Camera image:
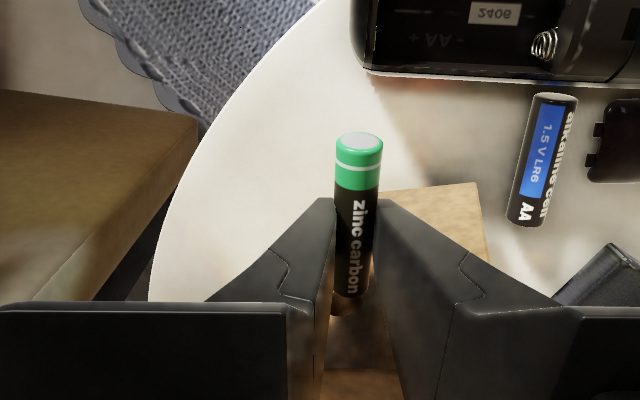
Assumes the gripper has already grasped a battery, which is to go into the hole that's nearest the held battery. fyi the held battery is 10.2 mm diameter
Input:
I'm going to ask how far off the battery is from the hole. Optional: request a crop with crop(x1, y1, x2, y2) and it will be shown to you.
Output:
crop(250, 170, 440, 360)
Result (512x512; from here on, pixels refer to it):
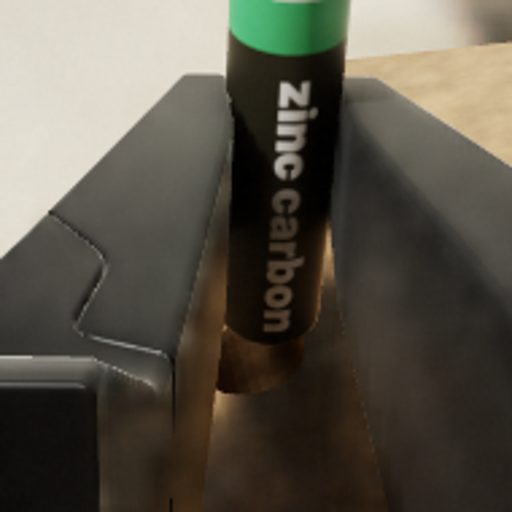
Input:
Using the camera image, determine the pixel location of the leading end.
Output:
[266, 318]
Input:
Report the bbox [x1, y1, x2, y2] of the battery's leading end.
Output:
[217, 284, 316, 355]
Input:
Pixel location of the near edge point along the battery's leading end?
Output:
[275, 355]
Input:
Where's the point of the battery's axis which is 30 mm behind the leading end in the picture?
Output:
[285, 69]
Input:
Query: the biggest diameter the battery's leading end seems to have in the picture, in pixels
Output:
99 px
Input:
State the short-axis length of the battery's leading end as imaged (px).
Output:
71 px
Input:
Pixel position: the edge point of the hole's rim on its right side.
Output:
[304, 342]
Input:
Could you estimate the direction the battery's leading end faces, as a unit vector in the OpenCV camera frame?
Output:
[-0.02, 0.83, 0.55]
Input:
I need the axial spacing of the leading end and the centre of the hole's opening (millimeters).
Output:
3.0 mm
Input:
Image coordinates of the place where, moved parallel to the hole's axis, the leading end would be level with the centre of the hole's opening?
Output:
[272, 341]
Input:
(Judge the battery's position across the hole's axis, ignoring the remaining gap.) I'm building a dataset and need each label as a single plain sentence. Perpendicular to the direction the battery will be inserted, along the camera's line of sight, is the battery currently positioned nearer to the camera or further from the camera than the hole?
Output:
It is positioned further from the camera.
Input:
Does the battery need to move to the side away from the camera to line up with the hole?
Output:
No
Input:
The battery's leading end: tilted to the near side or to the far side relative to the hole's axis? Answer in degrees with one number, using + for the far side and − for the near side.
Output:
8.7
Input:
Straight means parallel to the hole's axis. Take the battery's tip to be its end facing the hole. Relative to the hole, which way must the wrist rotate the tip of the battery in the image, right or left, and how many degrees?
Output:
Right, 13.2 degrees
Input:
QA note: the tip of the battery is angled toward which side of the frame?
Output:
Left
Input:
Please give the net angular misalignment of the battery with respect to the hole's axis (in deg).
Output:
15.7 deg
